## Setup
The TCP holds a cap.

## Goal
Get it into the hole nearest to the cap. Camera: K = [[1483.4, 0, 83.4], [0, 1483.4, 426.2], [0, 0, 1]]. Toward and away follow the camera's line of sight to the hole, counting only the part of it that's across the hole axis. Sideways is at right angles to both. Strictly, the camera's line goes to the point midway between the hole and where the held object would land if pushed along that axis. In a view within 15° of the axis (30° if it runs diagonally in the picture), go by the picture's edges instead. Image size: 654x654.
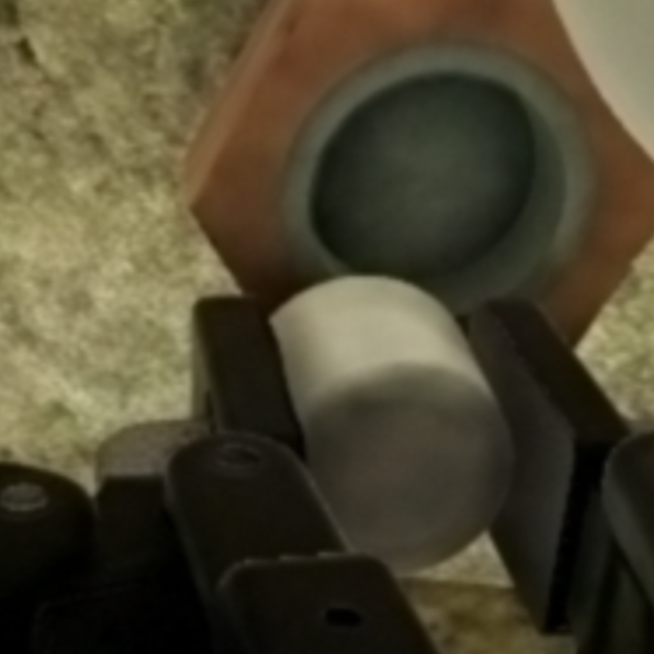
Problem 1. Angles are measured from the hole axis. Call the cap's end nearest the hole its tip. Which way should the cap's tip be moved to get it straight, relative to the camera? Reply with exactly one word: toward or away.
away
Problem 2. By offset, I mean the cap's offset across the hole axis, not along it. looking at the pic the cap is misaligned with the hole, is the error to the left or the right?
to the left
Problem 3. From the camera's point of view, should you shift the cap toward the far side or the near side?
The near side
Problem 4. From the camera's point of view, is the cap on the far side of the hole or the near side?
The far side
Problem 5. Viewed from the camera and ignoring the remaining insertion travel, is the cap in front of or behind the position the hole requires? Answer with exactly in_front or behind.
behind
